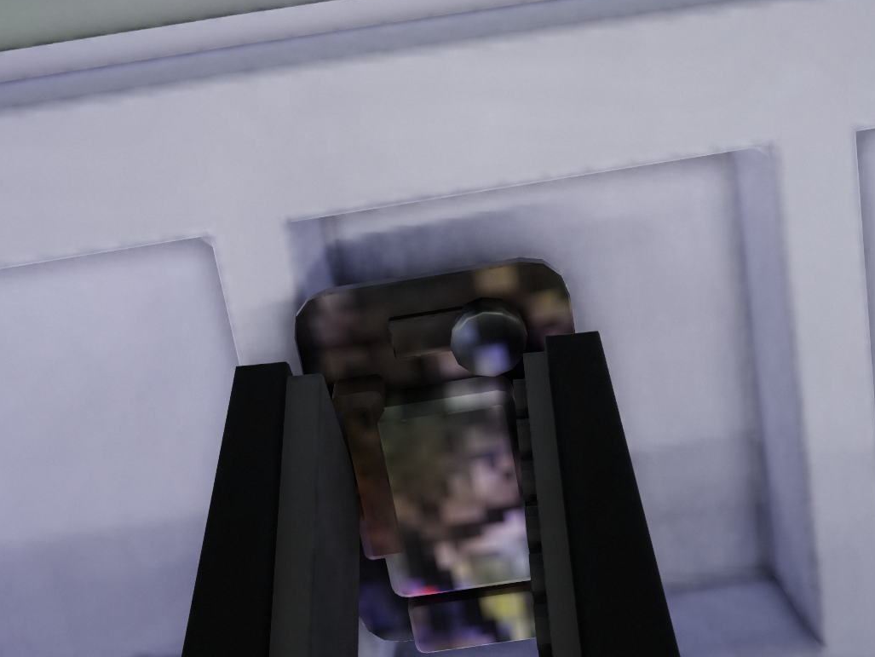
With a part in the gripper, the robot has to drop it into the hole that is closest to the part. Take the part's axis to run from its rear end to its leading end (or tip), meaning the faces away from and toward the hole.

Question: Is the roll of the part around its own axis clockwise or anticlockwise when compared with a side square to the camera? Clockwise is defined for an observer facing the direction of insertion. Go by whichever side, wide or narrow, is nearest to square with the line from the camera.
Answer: Anticlockwise

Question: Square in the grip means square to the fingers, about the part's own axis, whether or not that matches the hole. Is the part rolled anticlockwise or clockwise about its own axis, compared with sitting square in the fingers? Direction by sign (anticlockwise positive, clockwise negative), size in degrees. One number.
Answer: 3

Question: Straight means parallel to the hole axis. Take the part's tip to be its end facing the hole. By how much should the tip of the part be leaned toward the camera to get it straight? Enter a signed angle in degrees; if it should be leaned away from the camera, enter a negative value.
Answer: -3°

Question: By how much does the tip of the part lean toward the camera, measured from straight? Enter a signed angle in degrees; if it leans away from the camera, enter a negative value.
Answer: 3°

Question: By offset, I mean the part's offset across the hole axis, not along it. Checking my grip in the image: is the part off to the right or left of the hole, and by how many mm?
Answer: Left, 11 mm
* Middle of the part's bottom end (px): [458, 457]
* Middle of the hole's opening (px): [566, 445]
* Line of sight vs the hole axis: 26°
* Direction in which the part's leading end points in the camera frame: [0.01, -0.33, 0.94]
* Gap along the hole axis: 2 mm
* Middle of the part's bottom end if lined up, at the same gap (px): [569, 456]
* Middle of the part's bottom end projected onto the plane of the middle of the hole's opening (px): [457, 446]
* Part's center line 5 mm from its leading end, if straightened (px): [458, 480]
